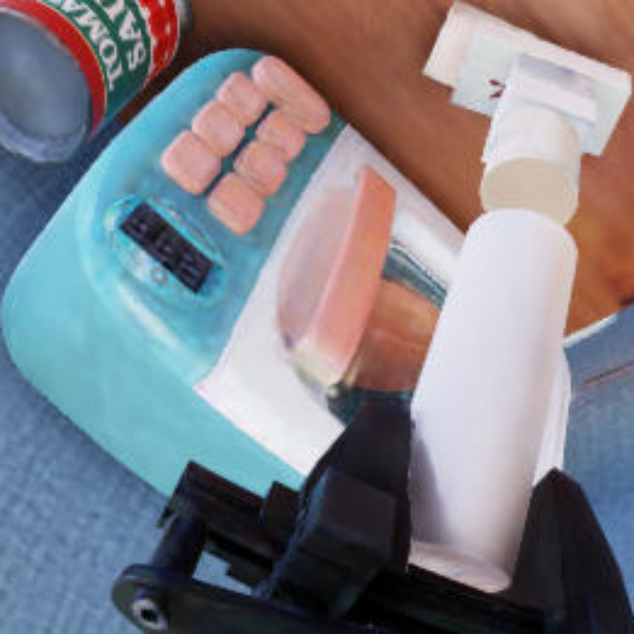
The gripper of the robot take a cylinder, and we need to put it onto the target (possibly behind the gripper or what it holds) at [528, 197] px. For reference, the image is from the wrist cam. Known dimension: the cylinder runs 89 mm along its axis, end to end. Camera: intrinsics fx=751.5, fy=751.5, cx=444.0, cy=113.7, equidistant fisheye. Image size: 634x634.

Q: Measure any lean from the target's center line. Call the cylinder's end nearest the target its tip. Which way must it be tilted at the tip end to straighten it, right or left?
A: left
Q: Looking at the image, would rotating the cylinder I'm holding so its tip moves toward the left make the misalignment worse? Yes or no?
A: No
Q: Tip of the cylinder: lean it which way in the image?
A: Left
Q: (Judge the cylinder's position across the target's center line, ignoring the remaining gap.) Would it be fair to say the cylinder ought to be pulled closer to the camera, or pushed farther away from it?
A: pushed
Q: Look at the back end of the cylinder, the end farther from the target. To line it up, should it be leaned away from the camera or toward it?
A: Toward it
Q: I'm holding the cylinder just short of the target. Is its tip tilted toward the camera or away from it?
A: Toward the camera.
